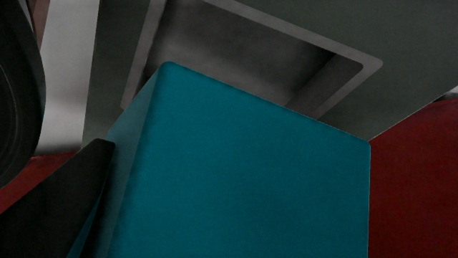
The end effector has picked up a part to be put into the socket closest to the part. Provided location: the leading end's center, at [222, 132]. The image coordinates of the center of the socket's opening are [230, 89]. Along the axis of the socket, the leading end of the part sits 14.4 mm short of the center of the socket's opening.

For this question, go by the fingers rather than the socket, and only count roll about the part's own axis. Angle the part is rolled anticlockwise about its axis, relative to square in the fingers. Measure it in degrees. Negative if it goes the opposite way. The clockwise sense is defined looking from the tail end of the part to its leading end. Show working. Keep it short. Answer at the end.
Across its leading end, its midline runs from [130, 97] to [298, 161]
Square in the fingers, that would run from [128, 102] to [305, 159]
So it's rolled about 7° clockwise
Final answer: -7
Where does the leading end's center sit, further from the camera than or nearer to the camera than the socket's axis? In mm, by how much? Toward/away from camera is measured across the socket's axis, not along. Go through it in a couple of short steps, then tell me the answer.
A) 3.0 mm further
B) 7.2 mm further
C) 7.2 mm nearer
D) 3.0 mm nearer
Leading end at [222, 132], socket at [230, 89]
Gap along the axis ≈ 14.4 mm
Pushed straight in, it lands at [233, 81]
Its miss has a component of 8.2 px nearer to the camera
Scale that way ≈ 2.69 px/mm
Offset = 8.2 / 2.69 = 3.0 mm
Final answer: D
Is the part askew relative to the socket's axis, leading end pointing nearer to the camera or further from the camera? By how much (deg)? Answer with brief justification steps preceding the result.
If it were straight, the part would be seen about 58° from end-on
It's seen about 69° from end-on
Its tail end leans 69 - 58 = 11° further from the camera, so its leading end points nearer to the camera
Final answer: nearer, 11°
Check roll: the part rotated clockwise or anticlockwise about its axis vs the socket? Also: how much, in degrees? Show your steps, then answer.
Across its leading end, its midline runs from [130, 97] to [298, 161]
Matched to the socket, that would run from [128, 102] to [305, 159]
So it's rolled about 8° clockwise
Final answer: clockwise, 8°
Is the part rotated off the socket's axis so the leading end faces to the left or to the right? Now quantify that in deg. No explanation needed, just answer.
right, 1°
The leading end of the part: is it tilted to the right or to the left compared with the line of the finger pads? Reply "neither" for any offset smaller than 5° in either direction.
neither
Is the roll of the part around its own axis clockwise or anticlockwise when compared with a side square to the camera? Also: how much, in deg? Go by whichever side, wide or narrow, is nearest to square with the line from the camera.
clockwise, 23°
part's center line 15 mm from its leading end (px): [208, 202]
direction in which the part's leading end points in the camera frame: [0.19, -0.91, 0.37]
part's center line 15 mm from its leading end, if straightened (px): [210, 198]
